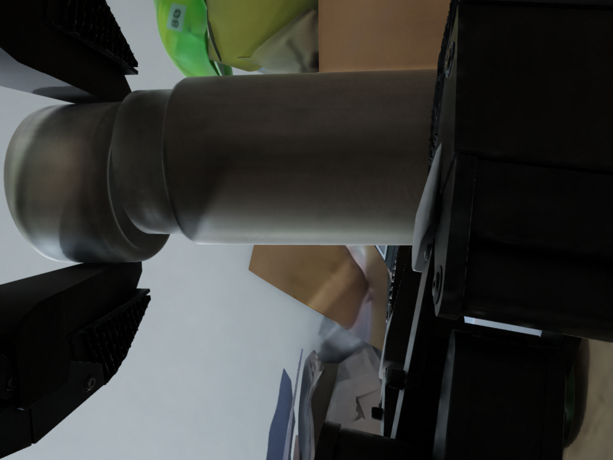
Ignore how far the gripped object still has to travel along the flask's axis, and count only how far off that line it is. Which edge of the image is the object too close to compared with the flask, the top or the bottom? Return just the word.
bottom
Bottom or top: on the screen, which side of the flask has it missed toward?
bottom
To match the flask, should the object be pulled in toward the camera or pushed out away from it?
Pulled in
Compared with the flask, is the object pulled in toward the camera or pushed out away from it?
Pushed out
